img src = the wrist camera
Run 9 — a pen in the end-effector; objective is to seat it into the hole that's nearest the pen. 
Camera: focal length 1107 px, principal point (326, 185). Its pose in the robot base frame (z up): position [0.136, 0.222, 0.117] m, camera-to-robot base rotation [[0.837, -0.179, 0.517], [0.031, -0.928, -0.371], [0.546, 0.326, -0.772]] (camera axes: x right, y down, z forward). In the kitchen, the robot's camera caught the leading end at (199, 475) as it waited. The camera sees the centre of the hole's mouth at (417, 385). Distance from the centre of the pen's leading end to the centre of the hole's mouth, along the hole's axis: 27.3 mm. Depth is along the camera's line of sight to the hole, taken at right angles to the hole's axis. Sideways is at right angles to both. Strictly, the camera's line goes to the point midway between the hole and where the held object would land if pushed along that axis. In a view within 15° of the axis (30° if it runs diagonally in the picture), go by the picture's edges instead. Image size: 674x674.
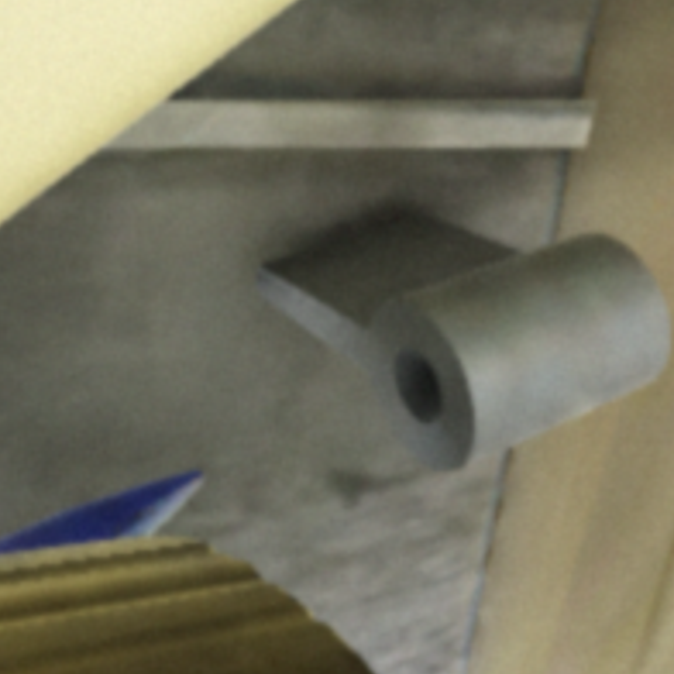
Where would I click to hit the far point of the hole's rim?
(399, 393)
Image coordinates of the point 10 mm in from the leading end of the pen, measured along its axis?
(132, 515)
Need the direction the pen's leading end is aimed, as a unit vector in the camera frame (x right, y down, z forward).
[0.52, -0.14, 0.84]
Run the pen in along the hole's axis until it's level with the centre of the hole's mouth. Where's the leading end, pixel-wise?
(417, 388)
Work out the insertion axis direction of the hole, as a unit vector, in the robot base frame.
[1.00, 0.05, 0.00]
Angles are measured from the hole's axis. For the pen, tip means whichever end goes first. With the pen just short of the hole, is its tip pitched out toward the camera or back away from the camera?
Back away from the camera
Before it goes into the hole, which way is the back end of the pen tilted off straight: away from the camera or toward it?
The back end is tilted 27° toward the camera.
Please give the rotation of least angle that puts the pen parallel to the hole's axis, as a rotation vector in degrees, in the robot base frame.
[1, -24, 13]
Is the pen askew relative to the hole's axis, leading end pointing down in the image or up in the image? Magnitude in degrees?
Up, 6°
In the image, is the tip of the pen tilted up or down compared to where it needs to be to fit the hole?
up
